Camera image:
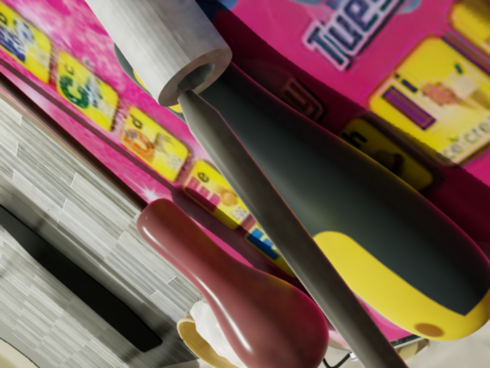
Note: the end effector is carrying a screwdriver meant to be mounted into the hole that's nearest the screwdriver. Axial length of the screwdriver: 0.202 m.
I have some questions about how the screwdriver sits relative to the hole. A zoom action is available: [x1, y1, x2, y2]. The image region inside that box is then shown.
[40, 10, 230, 200]
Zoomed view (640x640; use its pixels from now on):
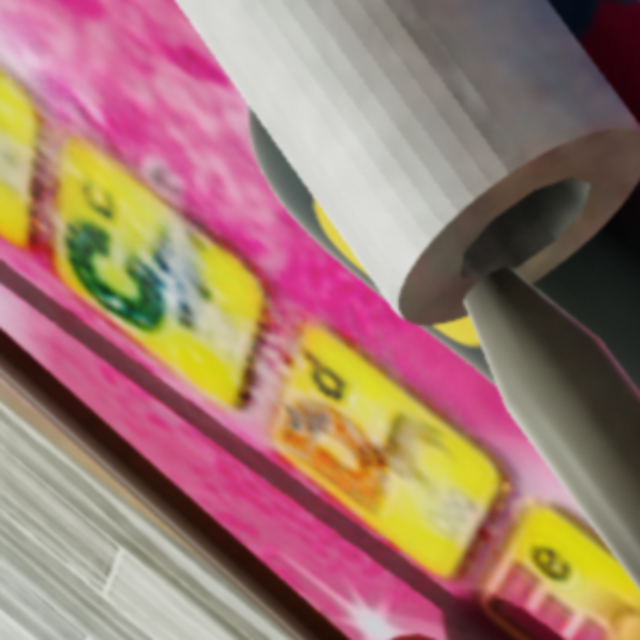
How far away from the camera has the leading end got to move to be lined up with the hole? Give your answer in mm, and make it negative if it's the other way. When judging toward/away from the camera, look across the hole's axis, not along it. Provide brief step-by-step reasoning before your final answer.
Leading end at (487, 284), hole at (525, 230)
Gap along the axis ≈ 1.0 mm
Pushed straight in, it lands at (476, 269)
Its miss has a component of 3.1 px further from the camera
Scale that way ≈ 6.2 px/mm
Offset = 3.1 / 6.2 = 0.5 mm
Final answer: -0.5
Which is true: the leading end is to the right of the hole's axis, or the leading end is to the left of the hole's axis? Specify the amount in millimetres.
3.4 mm left
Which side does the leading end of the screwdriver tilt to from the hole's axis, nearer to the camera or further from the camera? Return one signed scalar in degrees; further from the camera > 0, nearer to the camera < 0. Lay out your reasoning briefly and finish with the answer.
If it were straight, the screwdriver would be seen about 71° from end-on
It's seen about 75° from end-on
Its tail end leans 75 - 71 = 4° further from the camera, so its leading end points nearer to the camera
Final answer: -4
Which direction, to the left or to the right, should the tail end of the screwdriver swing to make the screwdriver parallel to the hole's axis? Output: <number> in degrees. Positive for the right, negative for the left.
-1
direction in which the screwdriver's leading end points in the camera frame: [-0.59, -0.80, 0.07]
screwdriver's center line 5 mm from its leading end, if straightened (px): (538, 356)
